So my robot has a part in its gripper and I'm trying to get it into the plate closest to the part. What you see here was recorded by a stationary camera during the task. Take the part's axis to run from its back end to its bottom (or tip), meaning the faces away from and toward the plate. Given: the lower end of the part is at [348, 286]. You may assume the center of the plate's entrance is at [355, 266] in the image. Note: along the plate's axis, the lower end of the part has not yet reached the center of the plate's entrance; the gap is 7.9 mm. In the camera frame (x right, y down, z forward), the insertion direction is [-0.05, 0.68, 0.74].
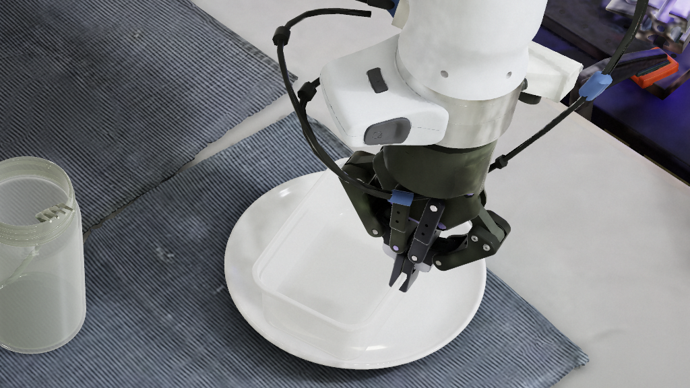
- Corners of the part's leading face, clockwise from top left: [343, 210], [437, 249], [353, 367], [257, 324]
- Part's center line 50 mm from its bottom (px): [352, 240]
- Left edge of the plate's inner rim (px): [230, 255]
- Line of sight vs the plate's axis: 41°
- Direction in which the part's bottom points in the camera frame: [-0.06, 0.70, 0.71]
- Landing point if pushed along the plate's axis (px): [347, 293]
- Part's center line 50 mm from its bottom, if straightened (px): [352, 241]
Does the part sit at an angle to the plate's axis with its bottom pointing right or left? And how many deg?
0°
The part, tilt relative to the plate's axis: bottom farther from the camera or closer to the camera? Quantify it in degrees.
Closer, 2°
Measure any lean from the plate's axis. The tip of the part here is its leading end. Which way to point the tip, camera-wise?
Away from the camera.
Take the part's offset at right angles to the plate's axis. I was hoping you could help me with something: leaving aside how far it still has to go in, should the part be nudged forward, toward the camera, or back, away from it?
back
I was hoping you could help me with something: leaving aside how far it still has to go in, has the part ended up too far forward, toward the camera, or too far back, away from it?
forward
